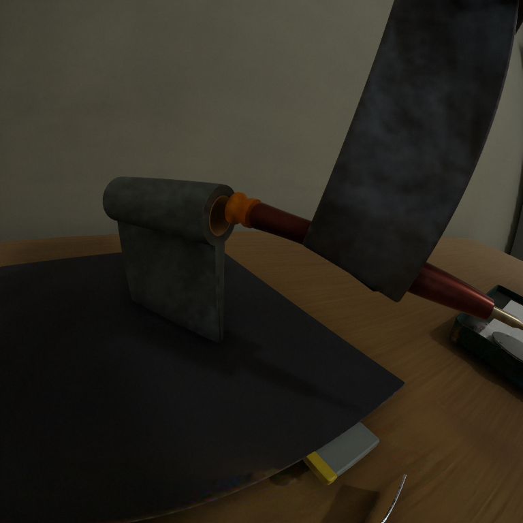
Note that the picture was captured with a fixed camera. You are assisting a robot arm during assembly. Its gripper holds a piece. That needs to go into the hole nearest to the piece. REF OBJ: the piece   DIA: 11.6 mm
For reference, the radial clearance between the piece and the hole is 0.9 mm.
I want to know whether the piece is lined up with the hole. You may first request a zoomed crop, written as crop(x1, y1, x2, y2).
crop(180, 110, 350, 280)
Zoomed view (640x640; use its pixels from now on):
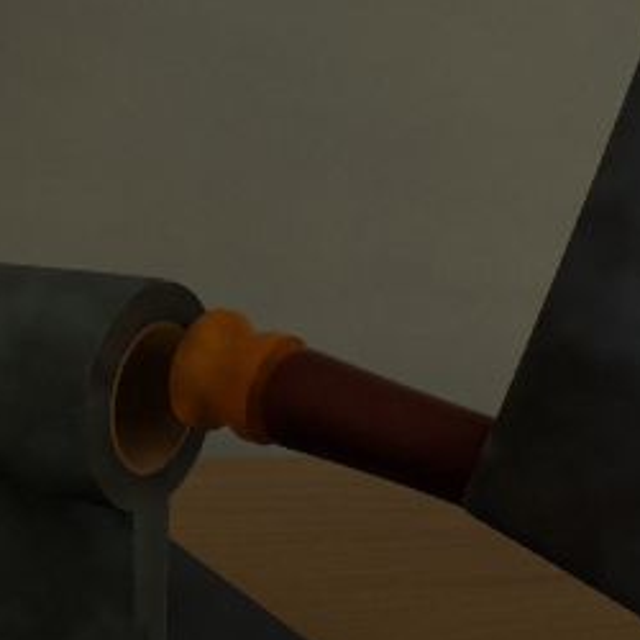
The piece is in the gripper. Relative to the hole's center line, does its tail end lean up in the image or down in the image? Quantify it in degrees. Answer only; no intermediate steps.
7° down
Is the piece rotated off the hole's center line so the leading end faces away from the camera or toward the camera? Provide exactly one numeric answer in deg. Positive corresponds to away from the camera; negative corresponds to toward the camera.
4
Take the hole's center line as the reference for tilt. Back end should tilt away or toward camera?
away
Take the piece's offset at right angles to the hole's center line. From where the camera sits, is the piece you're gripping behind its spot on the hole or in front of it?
Behind
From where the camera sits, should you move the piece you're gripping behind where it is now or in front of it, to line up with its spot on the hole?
In front
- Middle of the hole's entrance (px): (157, 398)
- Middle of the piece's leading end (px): (204, 365)
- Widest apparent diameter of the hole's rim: 144 px
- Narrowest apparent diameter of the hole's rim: 77 px
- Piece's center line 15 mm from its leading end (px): (337, 411)
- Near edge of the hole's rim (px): (116, 392)
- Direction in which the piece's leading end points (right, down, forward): [-0.83, -0.37, 0.42]
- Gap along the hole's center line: 2 mm
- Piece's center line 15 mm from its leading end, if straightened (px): (347, 391)
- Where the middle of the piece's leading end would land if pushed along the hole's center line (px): (184, 362)
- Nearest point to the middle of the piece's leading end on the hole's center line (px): (177, 401)
